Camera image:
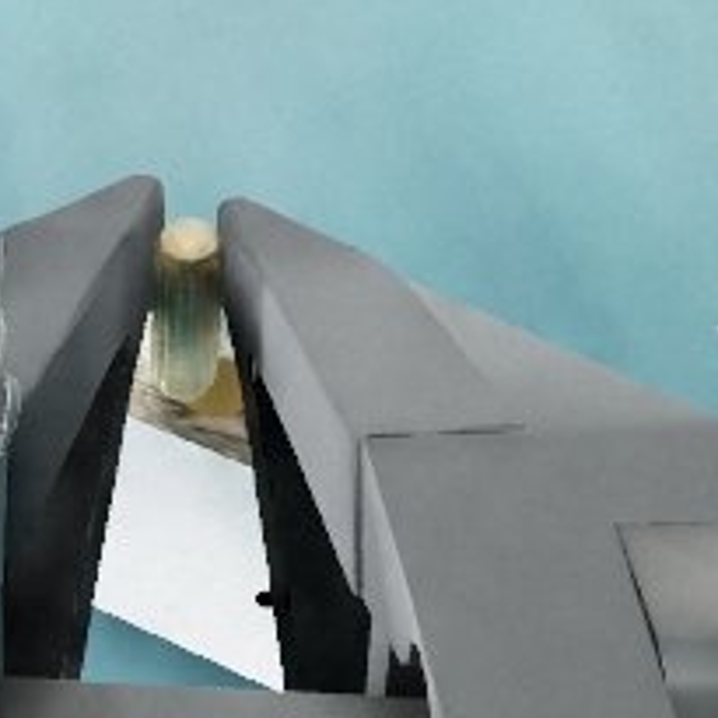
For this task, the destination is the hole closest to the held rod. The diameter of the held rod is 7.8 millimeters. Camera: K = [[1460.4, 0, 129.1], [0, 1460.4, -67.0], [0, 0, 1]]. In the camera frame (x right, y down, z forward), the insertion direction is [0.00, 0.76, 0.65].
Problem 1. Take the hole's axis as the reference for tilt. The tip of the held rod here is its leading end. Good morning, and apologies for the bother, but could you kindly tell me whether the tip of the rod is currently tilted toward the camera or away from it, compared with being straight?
Toward
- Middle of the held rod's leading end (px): (183, 379)
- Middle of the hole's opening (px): (215, 387)
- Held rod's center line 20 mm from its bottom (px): (188, 266)
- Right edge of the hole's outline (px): (250, 389)
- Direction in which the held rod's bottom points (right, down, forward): [-0.01, 0.79, 0.61]
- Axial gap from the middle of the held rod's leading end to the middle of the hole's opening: 1 mm
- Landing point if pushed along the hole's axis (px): (183, 385)
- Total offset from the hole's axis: 4 mm
